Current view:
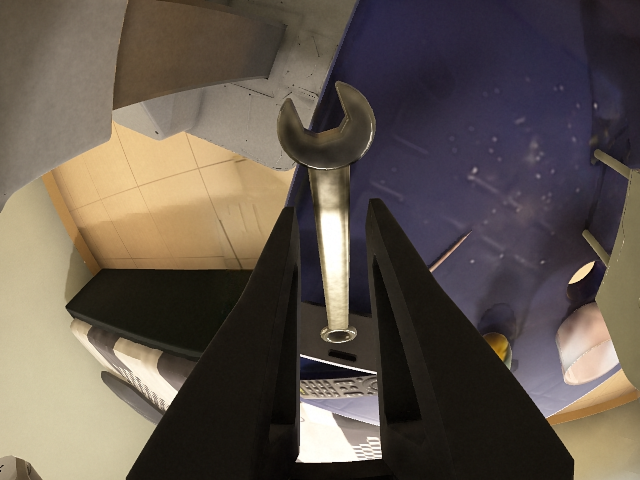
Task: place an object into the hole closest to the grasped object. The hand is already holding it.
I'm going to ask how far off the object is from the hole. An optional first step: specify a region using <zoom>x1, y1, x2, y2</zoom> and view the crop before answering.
<zoom>260, 250, 380, 370</zoom>
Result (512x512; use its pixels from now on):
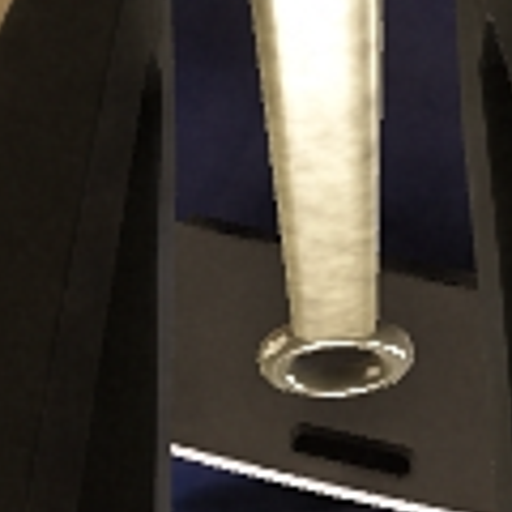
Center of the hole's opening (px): (351, 449)
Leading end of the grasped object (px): (337, 387)
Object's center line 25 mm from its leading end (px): (332, 294)
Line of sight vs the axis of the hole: 6 degrees
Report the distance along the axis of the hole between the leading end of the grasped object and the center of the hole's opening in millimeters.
Hard to tell when looking along the axis: roughly 20 to 39 mm. A side view would help.
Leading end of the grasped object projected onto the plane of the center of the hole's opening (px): (337, 418)
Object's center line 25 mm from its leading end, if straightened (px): (337, 350)
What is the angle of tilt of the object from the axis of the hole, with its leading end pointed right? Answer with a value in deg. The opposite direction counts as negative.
+1
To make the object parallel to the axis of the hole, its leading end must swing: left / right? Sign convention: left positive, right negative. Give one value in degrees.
+1
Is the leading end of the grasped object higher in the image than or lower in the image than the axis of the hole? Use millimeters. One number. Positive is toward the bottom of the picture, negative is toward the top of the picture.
-4.8
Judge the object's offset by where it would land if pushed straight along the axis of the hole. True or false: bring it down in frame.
True
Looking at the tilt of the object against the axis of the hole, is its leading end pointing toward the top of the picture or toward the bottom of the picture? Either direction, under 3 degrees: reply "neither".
Down
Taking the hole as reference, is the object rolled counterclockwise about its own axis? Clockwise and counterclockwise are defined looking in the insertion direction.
Yes
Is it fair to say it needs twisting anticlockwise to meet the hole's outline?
No
